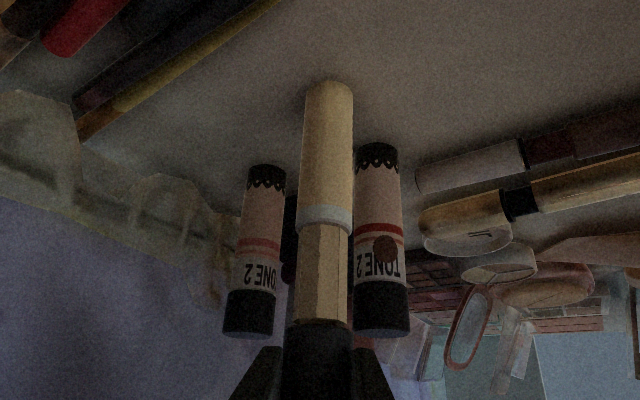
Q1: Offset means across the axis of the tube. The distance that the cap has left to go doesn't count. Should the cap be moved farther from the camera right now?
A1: No
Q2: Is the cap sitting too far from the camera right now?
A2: Yes
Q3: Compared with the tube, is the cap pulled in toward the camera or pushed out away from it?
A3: Pushed out
